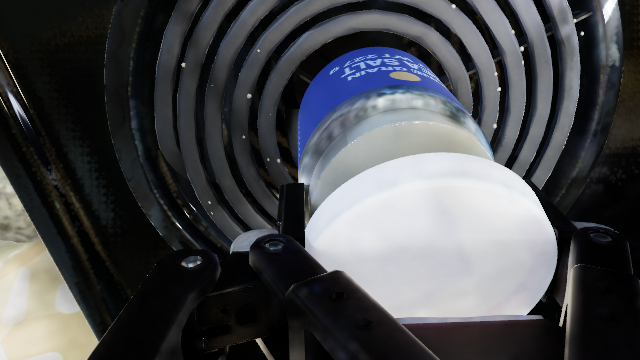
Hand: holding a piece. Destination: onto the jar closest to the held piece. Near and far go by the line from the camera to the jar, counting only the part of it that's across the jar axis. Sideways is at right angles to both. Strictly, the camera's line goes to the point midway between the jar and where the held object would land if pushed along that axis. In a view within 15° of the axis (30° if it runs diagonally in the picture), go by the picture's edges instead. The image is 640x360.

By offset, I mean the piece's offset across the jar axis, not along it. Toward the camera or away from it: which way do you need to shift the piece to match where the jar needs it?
Toward

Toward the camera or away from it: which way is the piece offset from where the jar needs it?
Away

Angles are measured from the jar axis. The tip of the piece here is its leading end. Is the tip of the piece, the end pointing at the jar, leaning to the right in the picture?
Yes

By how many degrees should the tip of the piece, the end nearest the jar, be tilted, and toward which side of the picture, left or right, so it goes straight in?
4° to the left

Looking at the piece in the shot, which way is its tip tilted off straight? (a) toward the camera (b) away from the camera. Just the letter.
a

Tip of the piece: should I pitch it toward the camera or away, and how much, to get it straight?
Away, 10°

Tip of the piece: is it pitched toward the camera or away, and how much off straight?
Toward, 10°
